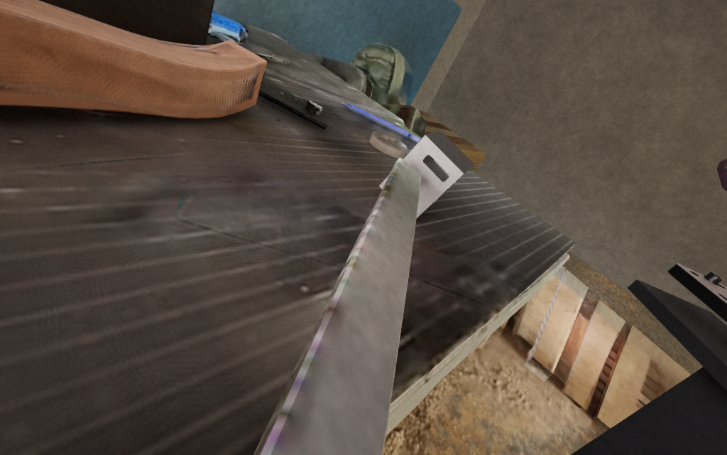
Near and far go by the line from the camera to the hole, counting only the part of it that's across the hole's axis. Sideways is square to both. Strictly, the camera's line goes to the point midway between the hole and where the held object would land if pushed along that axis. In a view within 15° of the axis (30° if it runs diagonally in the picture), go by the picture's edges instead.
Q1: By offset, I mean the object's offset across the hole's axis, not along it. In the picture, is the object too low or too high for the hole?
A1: It's too high in the picture.
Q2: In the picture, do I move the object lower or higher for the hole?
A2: Move it lower in the picture.
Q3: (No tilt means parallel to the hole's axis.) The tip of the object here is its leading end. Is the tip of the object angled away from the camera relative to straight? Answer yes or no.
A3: yes
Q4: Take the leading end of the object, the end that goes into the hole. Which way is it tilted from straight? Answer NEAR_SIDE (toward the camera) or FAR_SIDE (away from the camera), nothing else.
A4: FAR_SIDE
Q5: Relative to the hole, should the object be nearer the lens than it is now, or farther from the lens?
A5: Nearer
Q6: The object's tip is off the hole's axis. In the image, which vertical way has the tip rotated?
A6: Up
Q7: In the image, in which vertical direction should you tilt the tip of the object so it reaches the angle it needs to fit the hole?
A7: Down
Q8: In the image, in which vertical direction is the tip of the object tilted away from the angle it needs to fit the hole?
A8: Up
